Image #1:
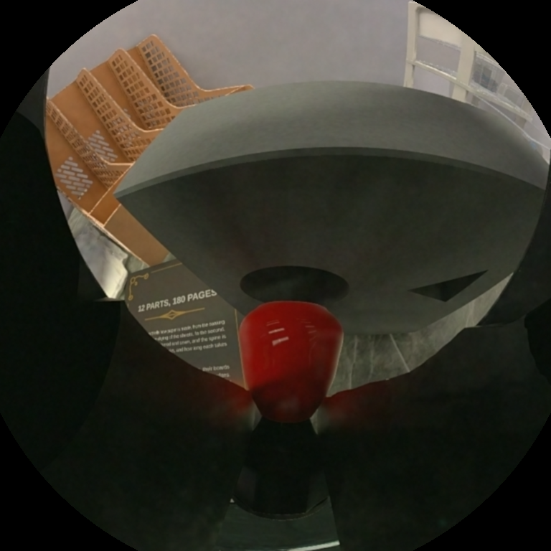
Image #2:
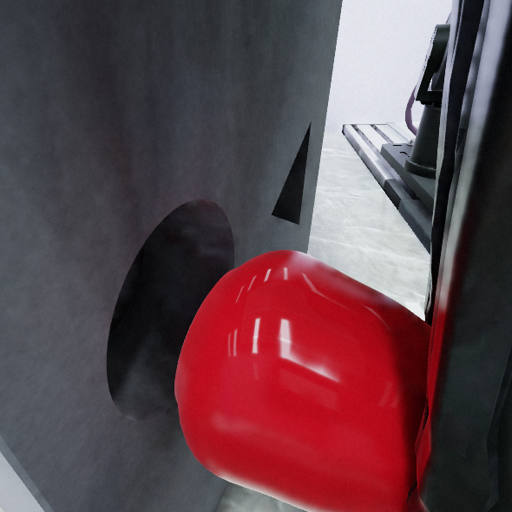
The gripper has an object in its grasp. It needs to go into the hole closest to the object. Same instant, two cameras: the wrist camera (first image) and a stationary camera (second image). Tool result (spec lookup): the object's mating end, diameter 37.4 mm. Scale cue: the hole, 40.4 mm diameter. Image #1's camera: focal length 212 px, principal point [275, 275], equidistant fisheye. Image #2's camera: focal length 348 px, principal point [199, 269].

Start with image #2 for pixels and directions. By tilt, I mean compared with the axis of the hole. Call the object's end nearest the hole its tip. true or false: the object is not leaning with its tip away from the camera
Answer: true
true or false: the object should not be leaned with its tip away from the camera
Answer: false
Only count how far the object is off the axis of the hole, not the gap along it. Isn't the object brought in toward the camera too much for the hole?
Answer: No
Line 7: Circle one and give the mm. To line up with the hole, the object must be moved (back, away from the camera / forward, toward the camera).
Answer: Forward, toward the camera, 2 mm
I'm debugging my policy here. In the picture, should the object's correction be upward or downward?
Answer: Upward
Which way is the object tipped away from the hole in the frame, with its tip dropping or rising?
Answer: rising
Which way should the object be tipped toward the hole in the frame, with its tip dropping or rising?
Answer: dropping
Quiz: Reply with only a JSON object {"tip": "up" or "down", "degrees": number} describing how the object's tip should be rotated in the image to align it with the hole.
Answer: {"tip": "down", "degrees": 3.9}
